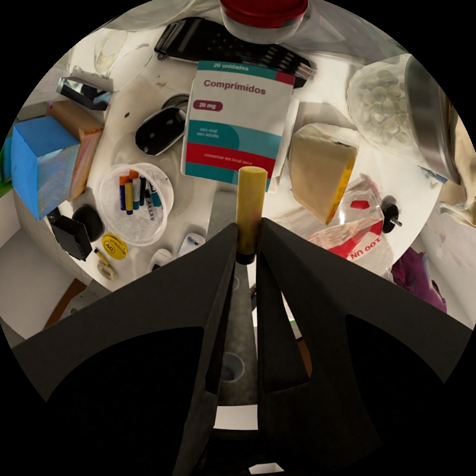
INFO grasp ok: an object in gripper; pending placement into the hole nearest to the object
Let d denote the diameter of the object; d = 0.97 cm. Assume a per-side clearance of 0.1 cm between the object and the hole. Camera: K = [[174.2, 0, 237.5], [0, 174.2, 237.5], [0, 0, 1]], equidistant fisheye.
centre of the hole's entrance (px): x=227, y=281
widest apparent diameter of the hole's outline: 22 px
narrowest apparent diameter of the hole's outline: 17 px
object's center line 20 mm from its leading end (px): x=248, y=223
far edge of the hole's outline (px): x=229, y=274
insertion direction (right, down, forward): [-0.15, 0.80, 0.58]
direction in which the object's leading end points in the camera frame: [-0.05, 0.80, 0.60]
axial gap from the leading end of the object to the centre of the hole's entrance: 18.2 mm
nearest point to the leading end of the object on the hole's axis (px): x=231, y=257
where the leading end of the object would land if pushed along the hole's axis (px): x=238, y=284
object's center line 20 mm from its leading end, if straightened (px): x=253, y=223
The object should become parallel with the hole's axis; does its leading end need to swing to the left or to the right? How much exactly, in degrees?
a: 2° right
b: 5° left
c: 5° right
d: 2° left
b
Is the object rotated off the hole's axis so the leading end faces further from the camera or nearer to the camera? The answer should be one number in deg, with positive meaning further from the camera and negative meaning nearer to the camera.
2
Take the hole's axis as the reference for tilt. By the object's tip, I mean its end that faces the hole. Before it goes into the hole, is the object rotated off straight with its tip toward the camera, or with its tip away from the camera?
It's rotated with its tip away from the camera.
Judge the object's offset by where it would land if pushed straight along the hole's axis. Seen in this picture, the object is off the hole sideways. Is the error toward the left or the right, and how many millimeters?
Toward the right, 6.2 mm
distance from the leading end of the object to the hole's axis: 6.3 mm
